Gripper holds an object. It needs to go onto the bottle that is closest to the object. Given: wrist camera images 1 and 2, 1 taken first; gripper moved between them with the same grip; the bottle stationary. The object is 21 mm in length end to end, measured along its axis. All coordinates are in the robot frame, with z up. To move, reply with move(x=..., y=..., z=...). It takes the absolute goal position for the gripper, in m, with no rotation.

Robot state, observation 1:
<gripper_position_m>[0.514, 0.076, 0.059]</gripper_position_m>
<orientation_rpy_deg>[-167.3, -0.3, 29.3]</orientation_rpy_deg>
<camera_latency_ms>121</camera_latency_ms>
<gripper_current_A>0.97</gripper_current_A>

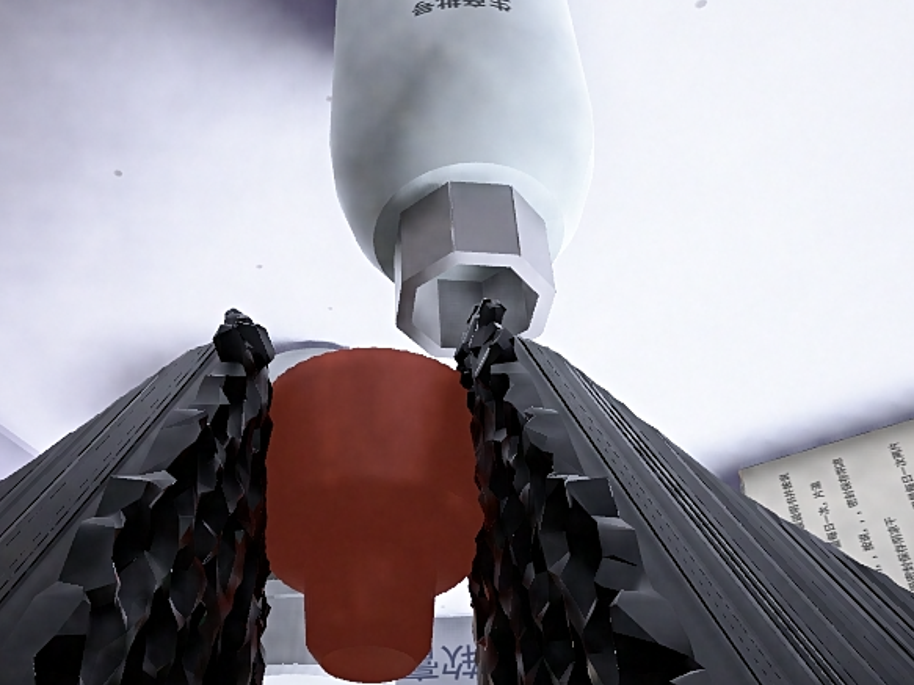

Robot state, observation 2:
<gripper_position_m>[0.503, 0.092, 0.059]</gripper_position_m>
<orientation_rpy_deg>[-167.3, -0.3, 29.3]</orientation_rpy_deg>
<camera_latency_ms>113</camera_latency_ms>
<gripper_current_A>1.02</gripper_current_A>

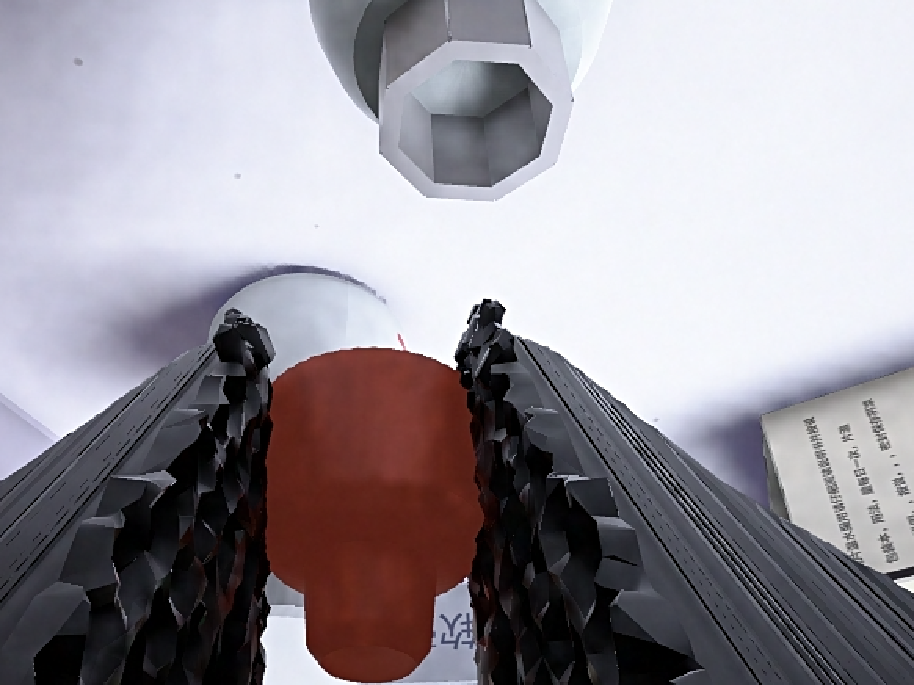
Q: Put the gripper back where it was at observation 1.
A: move(x=0.514, y=0.076, z=0.059)

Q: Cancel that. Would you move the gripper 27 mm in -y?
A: move(x=0.503, y=0.065, z=0.059)
